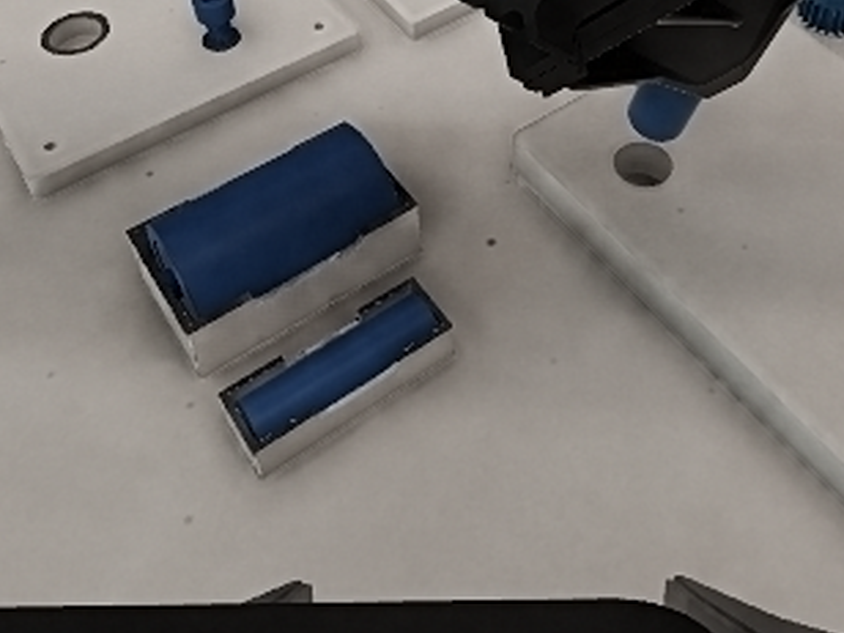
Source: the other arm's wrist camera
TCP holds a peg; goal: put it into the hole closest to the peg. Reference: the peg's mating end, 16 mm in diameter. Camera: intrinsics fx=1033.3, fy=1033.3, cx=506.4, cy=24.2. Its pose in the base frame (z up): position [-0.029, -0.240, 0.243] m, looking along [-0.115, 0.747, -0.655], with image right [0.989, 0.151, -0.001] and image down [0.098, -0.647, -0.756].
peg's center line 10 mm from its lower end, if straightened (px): (659, 89)

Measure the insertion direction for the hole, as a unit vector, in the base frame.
[0.00, 0.00, -1.00]

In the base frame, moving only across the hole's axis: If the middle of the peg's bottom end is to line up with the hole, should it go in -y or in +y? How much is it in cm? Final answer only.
0.5 cm +y

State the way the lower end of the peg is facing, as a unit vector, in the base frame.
[-0.19, 0.20, -0.96]

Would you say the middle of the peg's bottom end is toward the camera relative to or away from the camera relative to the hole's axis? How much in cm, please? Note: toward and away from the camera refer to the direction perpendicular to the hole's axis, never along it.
0.5 cm toward

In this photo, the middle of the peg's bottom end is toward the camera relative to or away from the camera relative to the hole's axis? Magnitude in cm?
0.5 cm toward
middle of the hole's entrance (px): (643, 163)
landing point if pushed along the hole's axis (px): (648, 176)

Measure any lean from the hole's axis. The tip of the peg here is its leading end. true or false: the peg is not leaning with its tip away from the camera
false
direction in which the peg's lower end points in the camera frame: [-0.16, 0.58, 0.80]
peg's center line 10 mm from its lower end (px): (666, 97)
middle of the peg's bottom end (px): (656, 116)
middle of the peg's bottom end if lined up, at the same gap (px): (650, 103)
